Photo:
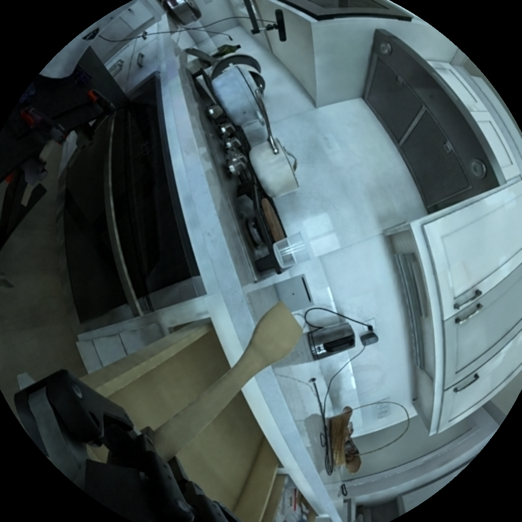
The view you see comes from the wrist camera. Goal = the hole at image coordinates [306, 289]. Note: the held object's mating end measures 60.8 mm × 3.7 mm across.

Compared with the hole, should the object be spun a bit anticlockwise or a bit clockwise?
clockwise
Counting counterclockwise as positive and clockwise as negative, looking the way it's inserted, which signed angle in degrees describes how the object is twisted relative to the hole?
16°
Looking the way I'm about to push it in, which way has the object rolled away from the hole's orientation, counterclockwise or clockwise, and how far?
Counterclockwise, 16°.
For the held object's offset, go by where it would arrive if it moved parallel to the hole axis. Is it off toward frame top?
No
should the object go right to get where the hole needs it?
yes
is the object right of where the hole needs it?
no
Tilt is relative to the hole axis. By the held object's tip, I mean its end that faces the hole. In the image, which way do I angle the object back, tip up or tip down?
Tip down
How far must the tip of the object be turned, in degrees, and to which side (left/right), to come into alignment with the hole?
15 degrees, left
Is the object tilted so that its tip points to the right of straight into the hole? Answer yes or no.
yes
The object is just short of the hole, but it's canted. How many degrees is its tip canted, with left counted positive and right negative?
-15°
